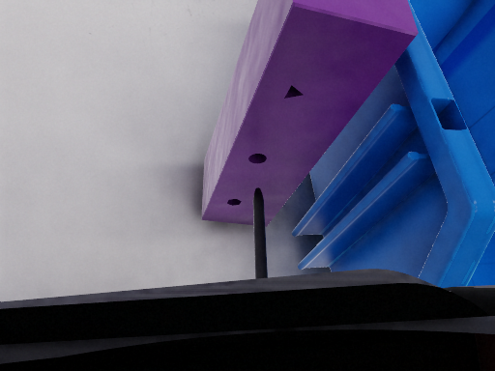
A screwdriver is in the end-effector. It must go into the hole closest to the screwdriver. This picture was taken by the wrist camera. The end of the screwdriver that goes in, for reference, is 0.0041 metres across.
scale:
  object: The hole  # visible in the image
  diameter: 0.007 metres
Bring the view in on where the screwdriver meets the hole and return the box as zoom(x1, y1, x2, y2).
zoom(200, 120, 340, 260)
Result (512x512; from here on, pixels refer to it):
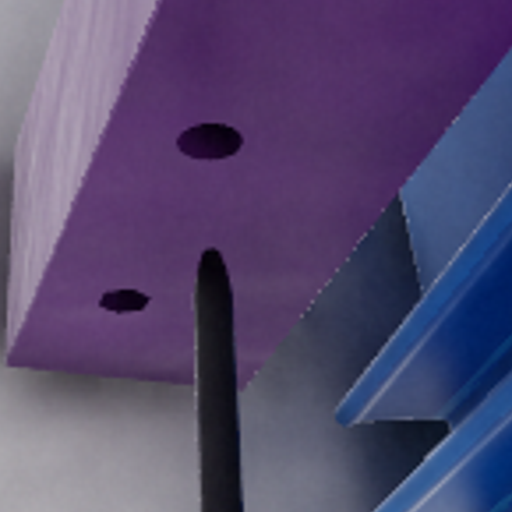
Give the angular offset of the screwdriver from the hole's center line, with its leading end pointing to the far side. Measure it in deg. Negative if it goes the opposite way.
8
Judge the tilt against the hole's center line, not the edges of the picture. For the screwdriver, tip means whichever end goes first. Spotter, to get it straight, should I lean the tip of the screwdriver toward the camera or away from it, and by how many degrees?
Toward the camera, 8°
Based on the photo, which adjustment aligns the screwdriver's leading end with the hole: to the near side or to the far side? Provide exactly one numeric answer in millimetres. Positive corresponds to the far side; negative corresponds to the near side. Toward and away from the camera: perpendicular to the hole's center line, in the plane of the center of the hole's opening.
-6.7
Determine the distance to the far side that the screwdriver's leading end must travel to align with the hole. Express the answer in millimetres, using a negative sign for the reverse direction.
-6.7
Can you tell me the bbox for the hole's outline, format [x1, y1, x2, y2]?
[177, 123, 243, 160]
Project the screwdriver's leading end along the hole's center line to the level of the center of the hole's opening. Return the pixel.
(209, 175)
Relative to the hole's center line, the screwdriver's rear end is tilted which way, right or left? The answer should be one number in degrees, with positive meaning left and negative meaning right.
0
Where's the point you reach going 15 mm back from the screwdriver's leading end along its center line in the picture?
(215, 369)
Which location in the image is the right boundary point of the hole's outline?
(243, 141)
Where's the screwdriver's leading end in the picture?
(211, 250)
